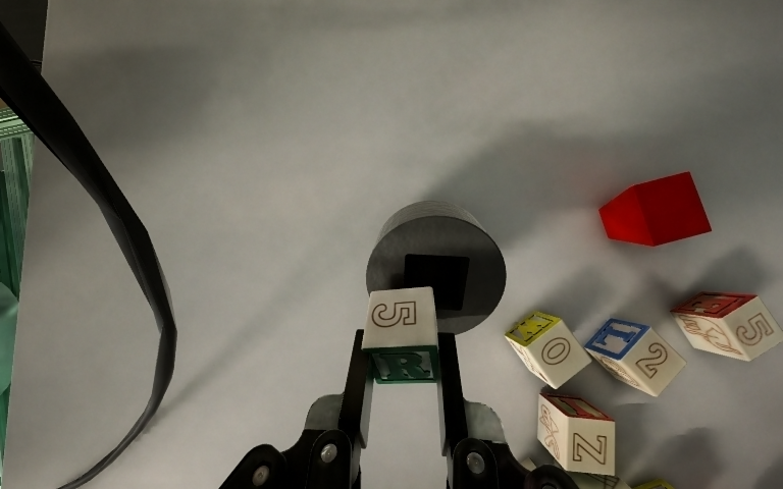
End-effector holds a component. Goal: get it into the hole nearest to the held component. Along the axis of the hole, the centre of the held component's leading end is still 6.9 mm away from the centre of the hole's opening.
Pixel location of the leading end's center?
(405, 308)
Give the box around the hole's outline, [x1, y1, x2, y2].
[402, 253, 470, 310]
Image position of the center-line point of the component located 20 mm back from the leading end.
(404, 343)
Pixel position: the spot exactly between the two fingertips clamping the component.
(404, 344)
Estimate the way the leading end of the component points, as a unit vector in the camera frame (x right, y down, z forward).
[0.07, -0.60, 0.80]
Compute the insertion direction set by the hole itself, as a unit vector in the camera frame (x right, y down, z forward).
[0.08, -0.37, 0.93]
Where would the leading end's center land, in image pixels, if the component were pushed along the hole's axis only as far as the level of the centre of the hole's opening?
(405, 300)
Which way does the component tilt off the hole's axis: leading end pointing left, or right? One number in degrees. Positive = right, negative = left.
0.7
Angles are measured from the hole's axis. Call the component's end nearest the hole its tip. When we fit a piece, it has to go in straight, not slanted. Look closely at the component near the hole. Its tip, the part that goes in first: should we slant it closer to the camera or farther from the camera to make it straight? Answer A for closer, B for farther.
B
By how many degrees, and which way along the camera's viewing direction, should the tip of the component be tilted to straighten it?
15.2° away from the camera
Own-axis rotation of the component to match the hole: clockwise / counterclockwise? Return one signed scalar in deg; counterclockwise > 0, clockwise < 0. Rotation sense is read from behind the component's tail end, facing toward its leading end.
-10.9
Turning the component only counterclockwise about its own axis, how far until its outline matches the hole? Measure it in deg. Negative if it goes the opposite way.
-10.9
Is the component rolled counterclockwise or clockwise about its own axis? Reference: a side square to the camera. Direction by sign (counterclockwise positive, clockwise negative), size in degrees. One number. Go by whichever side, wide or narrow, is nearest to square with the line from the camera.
10.0
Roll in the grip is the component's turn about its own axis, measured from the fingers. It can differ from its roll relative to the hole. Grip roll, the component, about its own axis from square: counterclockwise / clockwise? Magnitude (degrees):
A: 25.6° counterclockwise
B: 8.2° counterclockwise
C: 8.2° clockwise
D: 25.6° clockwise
B
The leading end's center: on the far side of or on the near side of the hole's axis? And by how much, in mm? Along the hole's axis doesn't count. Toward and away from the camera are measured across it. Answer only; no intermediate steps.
10.2 mm to the far side
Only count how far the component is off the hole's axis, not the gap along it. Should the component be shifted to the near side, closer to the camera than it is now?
Yes
